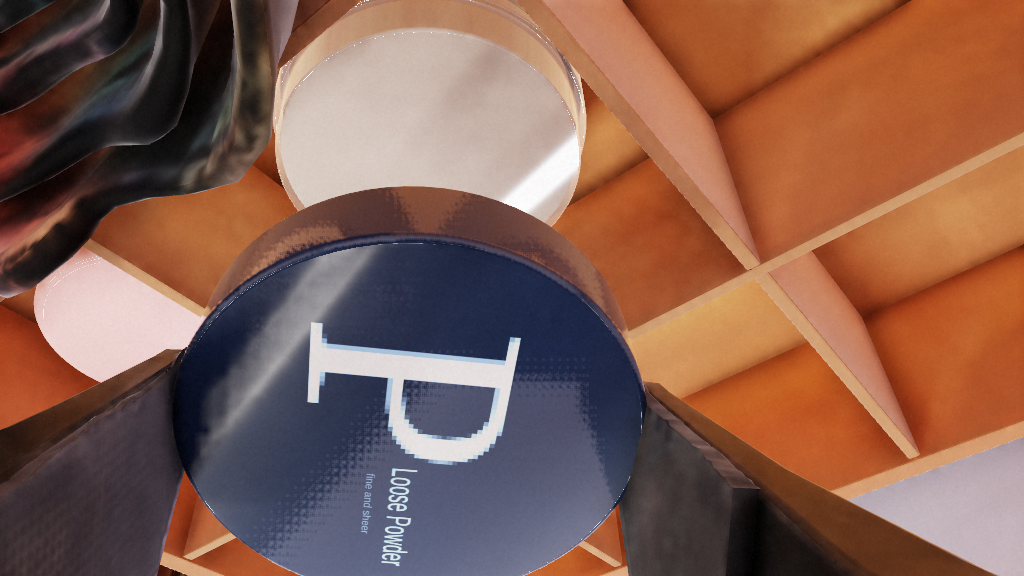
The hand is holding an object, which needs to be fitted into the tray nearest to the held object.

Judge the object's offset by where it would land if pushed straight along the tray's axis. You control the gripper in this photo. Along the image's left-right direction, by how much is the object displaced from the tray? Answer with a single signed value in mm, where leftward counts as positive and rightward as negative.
+1 mm
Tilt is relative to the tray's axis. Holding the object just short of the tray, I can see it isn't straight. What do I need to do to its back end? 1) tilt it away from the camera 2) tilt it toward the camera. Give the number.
1
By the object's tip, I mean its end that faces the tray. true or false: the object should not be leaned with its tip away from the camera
true
